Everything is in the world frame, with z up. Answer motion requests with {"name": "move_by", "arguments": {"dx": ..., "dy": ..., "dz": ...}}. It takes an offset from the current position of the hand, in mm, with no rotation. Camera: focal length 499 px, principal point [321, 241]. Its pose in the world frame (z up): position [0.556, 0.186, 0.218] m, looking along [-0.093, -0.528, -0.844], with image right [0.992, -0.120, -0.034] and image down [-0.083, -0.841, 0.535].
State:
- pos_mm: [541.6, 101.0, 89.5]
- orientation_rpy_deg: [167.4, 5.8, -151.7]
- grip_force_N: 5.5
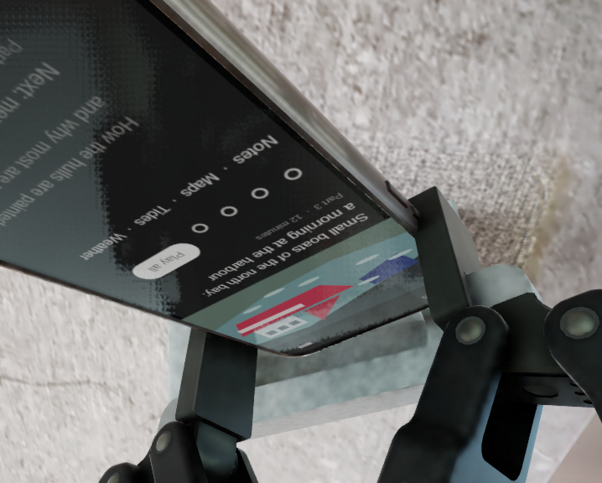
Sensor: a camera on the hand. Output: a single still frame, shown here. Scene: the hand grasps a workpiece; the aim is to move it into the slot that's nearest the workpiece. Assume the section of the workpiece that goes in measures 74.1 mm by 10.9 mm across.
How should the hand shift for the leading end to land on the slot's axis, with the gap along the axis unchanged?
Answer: {"name": "move_by", "arguments": {"dx": -23.3, "dy": -8.1, "dz": 3.6}}
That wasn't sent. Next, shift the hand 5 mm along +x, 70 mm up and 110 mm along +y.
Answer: {"name": "move_by", "arguments": {"dx": 5.0, "dy": 110.0, "dz": 70.0}}
